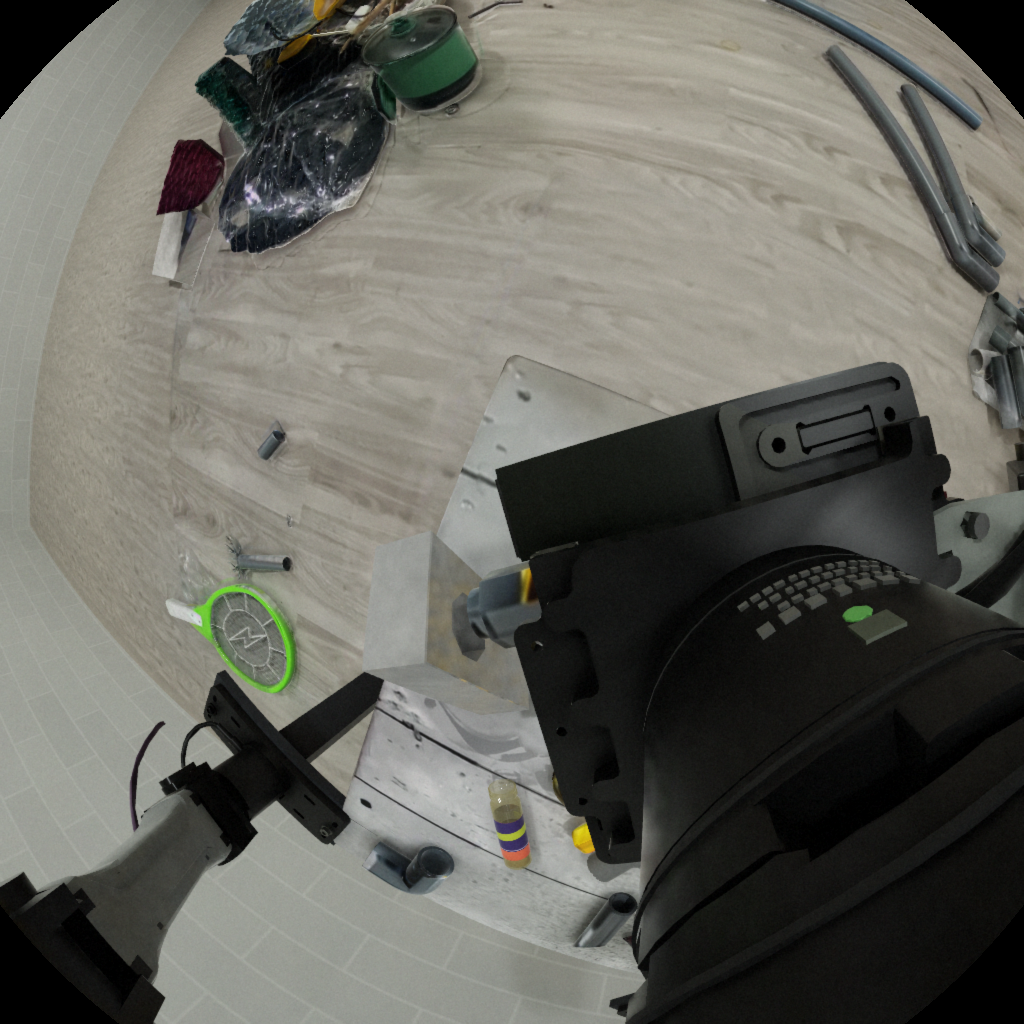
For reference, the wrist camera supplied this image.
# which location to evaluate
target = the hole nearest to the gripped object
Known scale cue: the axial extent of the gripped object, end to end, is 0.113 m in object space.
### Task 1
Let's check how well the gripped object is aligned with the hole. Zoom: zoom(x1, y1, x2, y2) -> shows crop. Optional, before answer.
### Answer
zoom(380, 500, 600, 720)
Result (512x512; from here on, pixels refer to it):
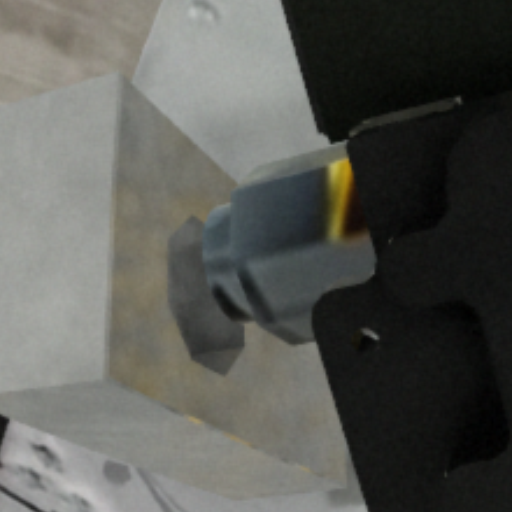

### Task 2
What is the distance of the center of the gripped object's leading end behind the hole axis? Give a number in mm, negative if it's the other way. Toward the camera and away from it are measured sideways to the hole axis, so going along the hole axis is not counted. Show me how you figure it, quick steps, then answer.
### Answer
Leading end at [232, 265], hole at [208, 295]
Gap along the axis ≈ 15.4 mm
Pushed straight in, it lands at [155, 280]
Its miss has a component of 48.3 px toward the viewer
Scale that way ≈ 2.39 px/mm
Offset = 48.3 / 2.39 = 20.2 mm
Answer: -20.2
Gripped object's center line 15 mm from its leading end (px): [310, 247]
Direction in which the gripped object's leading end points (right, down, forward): [-0.91, 0.28, 0.29]
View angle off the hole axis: 64 deg
